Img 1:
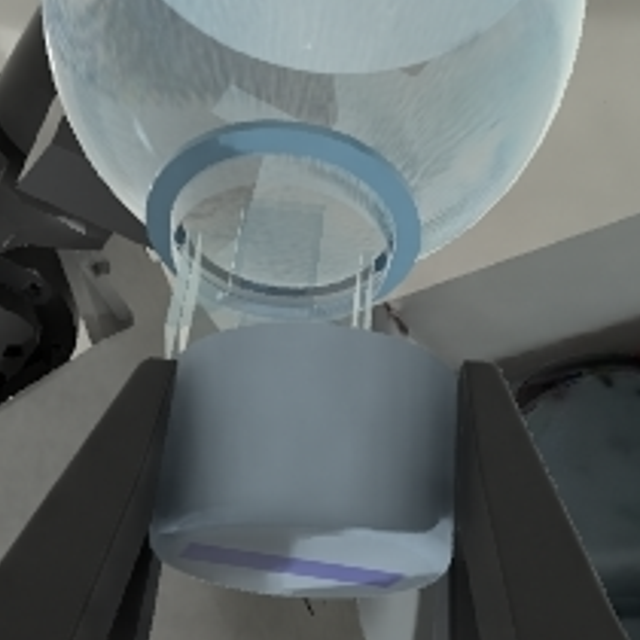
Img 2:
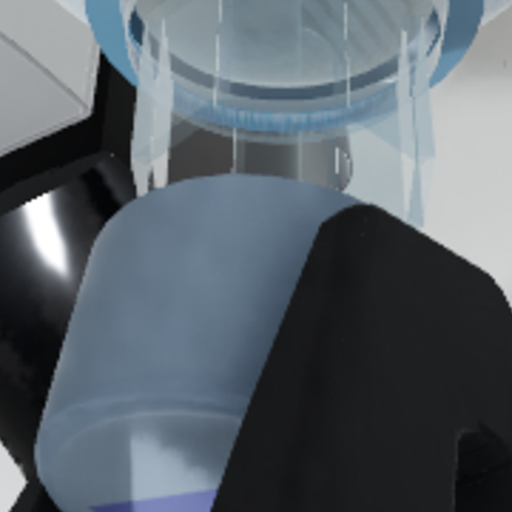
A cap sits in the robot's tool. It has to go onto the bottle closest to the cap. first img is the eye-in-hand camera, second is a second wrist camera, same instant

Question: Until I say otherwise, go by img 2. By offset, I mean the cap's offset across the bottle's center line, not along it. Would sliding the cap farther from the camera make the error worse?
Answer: Yes
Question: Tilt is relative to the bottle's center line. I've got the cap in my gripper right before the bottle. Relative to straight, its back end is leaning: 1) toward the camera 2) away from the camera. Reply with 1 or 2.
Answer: 1
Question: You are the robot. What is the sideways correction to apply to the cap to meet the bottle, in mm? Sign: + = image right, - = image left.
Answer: +0.6 mm
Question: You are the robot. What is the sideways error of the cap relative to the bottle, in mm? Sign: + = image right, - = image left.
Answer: -0.6 mm
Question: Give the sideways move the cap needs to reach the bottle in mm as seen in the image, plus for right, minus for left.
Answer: +0.6 mm
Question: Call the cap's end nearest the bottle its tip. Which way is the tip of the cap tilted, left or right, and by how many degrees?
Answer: Right, 9 degrees
